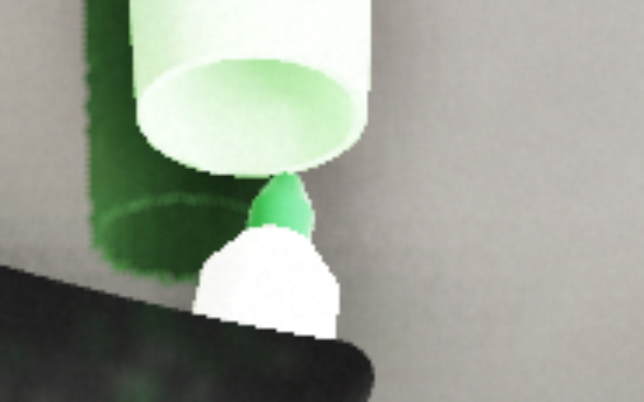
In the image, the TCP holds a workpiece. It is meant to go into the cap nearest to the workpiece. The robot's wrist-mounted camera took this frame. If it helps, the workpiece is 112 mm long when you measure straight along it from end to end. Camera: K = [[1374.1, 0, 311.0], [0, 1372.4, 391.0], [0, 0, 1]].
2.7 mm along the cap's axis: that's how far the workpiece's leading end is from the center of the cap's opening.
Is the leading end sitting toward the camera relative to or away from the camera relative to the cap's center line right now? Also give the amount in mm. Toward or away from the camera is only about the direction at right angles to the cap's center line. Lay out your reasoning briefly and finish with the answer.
Leading end at (287, 177), cap at (252, 118)
Gap along the axis ≈ 2.7 mm
Pushed straight in, it lands at (287, 143)
Its miss has a component of 25.4 px away from the camera
Scale that way ≈ 7.77 px/mm
Offset = 25.4 / 7.77 = 3.3 mm
Final answer: Away, 3.3 mm
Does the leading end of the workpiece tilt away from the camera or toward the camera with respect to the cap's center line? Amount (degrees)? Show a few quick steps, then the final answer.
If it were straight, the workpiece would be seen about 60° from end-on
It's seen about 53° from end-on
Its rear end leans 60 - 53 = 7° toward the camera, so its leading end points away from the camera
Final answer: Away, 7°
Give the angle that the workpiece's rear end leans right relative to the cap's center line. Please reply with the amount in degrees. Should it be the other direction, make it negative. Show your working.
Leading end at (287, 177)
10 mm back along its center line: (267, 297)
If it were straight, that would be at (291, 308)
The difference has a component of 23.2 px left
At about 15.03 px/mm, that's 23.2 / 15.03 = 1.5 mm
Its rear end leans asin(1.5 / 10) = 9° that way, so its leading end points right
Final answer: -9
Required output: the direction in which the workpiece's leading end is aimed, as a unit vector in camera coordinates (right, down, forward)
[0.13, -0.87, 0.47]
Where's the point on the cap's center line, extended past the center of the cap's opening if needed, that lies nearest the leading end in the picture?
(253, 153)
